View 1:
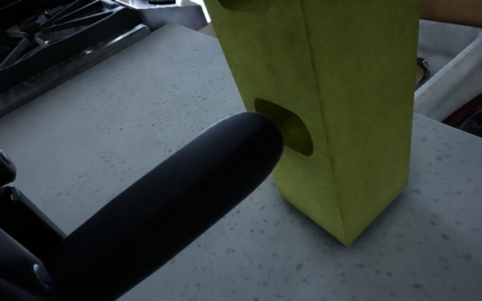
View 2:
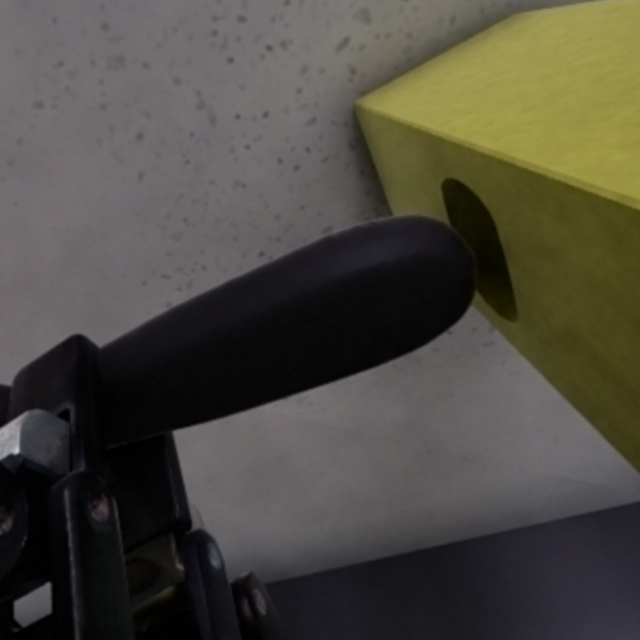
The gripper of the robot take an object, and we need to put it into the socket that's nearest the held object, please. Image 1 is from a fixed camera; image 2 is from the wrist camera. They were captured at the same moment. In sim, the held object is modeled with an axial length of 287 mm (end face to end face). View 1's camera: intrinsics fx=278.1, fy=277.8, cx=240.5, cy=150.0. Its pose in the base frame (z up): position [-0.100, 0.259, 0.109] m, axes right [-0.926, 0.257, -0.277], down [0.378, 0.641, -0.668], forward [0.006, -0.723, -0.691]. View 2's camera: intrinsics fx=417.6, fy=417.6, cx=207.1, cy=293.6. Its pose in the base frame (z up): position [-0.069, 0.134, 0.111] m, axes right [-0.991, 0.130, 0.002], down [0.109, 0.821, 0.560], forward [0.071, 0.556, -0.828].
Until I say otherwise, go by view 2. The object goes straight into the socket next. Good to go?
No. Shift the object 2.6 mm to the far side. Then guide it straight in.
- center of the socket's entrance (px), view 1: (281, 126)
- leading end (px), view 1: (274, 123)
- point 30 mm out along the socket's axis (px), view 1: (220, 174)
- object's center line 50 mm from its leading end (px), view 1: (164, 209)
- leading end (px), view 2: (471, 252)
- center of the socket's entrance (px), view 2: (477, 250)
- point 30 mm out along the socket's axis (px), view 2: (334, 310)
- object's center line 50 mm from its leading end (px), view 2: (240, 344)
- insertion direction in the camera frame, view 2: [0.87, -0.41, -0.27]
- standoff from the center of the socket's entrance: 1.9 mm
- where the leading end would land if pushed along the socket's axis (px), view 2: (481, 248)
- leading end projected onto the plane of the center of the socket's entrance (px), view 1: (277, 121)
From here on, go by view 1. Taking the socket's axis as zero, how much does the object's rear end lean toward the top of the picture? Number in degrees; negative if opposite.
0
